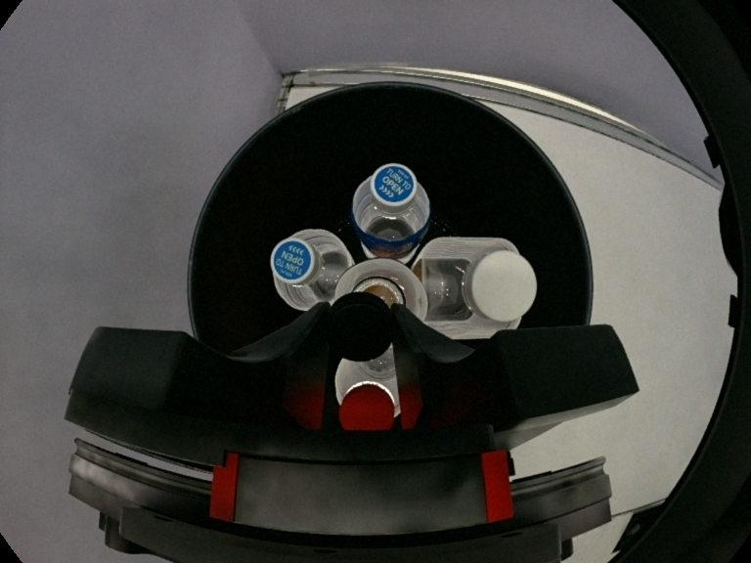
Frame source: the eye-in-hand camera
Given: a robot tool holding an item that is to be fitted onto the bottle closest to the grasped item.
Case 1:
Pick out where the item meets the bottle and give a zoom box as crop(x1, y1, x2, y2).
crop(300, 250, 430, 380)
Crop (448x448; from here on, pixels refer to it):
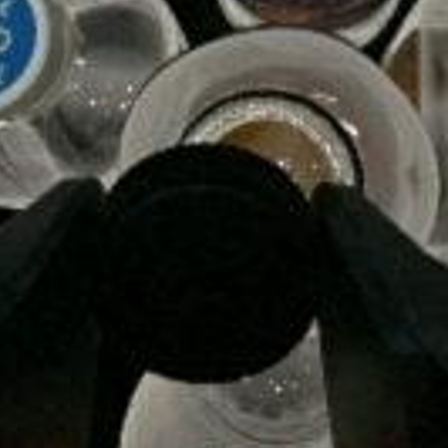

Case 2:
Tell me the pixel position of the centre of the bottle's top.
(259, 191)

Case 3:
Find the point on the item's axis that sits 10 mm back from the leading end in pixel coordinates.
(204, 284)

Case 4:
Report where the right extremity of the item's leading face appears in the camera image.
(319, 243)

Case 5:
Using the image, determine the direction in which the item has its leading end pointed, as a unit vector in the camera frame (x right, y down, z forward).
[-0.03, -0.34, 0.94]

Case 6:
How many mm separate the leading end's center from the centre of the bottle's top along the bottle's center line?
Hard to tell from nearly end-on: probably 5 to 22 mm. A look from the side would help.

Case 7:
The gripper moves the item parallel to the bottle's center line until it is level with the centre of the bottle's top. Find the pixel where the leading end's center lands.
(215, 238)

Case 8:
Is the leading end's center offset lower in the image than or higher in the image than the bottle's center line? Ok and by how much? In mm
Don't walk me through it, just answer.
lower, 6.8 mm

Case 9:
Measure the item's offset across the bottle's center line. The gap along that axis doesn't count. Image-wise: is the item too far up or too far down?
Too far down

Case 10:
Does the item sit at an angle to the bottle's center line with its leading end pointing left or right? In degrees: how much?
left, 5°

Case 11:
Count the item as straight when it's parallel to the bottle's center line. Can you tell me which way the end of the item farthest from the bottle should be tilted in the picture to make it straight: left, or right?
Left

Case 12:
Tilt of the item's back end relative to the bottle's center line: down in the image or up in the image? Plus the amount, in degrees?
down, 22°
